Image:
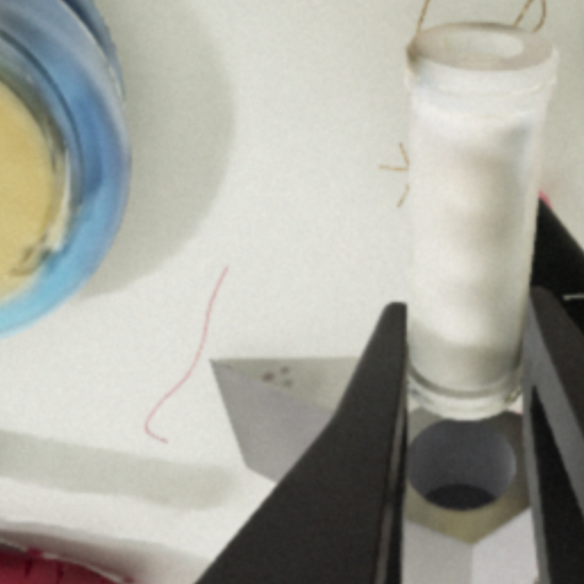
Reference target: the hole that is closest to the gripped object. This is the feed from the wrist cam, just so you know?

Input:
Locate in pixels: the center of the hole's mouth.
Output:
(460, 462)
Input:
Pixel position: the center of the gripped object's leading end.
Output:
(463, 380)
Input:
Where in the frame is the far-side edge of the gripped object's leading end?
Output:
(464, 341)
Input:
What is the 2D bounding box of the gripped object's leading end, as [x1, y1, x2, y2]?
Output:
[404, 341, 523, 423]
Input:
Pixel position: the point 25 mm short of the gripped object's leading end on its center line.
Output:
(470, 254)
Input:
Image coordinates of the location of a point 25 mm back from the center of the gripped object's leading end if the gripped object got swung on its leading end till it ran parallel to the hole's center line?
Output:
(466, 272)
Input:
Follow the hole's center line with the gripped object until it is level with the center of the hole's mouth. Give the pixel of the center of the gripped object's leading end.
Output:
(462, 461)
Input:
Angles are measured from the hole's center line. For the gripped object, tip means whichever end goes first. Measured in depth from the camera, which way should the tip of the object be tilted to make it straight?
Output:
Away from the camera
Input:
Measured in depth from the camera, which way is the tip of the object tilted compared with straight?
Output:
Toward the camera
